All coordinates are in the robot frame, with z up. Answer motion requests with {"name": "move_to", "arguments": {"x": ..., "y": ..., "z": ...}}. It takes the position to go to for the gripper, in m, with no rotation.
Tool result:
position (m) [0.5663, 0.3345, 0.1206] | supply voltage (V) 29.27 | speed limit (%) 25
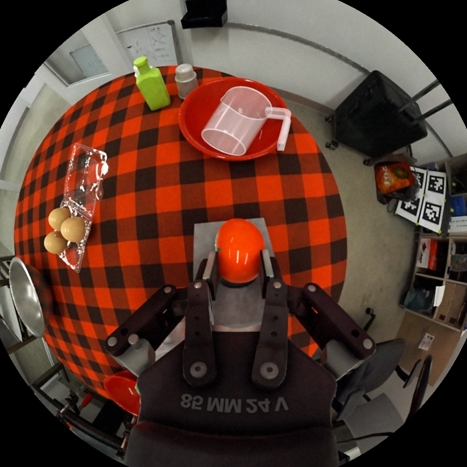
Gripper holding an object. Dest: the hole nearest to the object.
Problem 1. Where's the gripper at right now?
[0.5663, 0.3345, 0.1206]
